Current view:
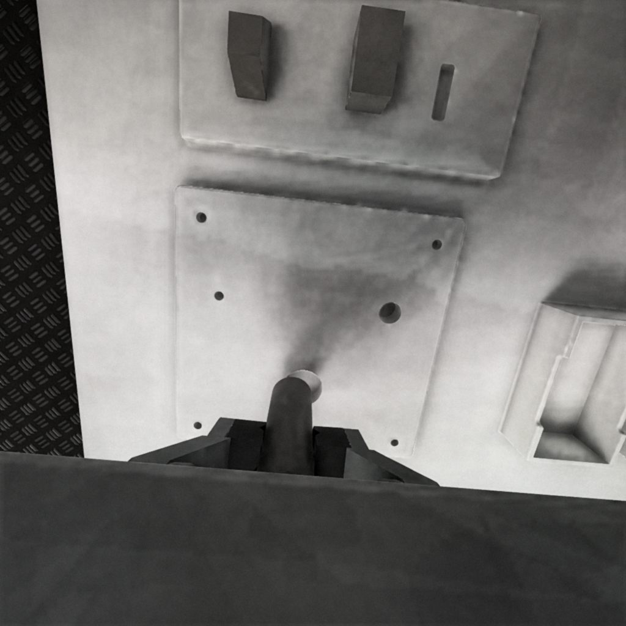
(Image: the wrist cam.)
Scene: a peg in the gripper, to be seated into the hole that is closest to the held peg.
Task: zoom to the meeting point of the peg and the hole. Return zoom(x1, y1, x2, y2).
zoom(220, 340, 390, 510)
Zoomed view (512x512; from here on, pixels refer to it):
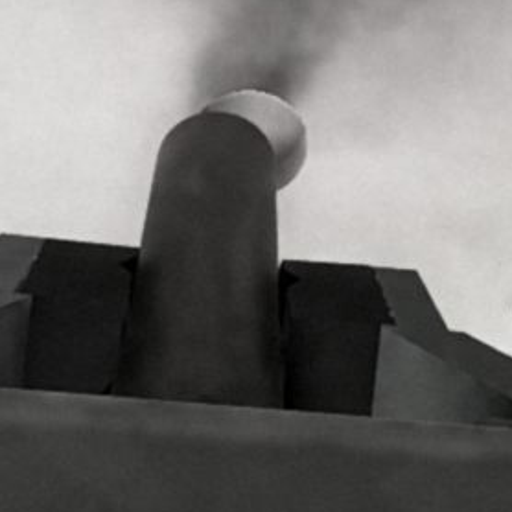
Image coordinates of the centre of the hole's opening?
[248, 145]
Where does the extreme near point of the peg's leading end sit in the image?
[219, 109]
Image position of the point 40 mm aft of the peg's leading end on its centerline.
[198, 391]
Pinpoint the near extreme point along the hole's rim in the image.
[252, 91]
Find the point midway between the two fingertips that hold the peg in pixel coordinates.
[203, 315]
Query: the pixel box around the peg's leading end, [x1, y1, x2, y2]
[156, 109, 275, 214]
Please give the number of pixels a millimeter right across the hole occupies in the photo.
6.9
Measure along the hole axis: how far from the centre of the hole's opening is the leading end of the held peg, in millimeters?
9.8 mm
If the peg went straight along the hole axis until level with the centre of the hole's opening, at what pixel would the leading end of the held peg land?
[219, 127]
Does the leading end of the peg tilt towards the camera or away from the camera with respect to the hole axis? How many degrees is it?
towards, 1 degree
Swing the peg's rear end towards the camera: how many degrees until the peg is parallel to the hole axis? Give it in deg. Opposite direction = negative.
1
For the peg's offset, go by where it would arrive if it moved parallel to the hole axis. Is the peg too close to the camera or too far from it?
Too close
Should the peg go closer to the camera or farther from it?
Farther
